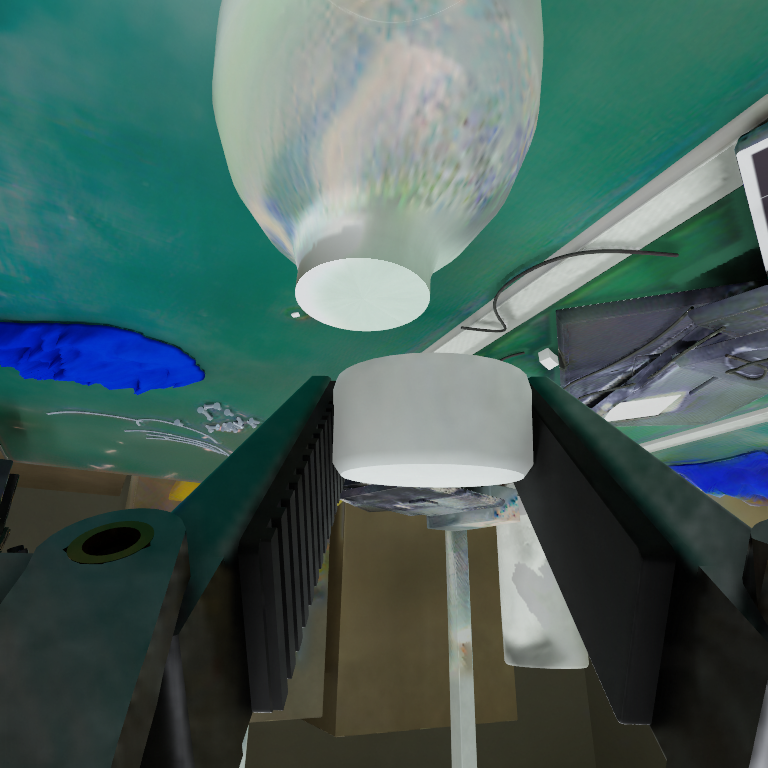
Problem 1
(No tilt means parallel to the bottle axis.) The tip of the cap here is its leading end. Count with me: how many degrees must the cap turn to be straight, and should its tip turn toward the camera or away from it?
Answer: 6.1 degrees, away from the camera.

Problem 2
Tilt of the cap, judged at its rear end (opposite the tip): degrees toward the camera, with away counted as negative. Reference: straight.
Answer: -6.1°

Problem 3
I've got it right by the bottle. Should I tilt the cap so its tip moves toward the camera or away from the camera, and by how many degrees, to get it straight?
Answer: Tip away from the camera, 6.1°

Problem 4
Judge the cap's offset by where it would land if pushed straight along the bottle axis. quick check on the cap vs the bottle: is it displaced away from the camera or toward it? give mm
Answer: toward the camera, 11 mm

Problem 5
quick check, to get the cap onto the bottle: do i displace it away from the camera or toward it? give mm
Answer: away from the camera, 11 mm

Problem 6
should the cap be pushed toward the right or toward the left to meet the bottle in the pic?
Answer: toward the left

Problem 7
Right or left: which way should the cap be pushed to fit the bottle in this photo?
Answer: It should be pushed to the left.
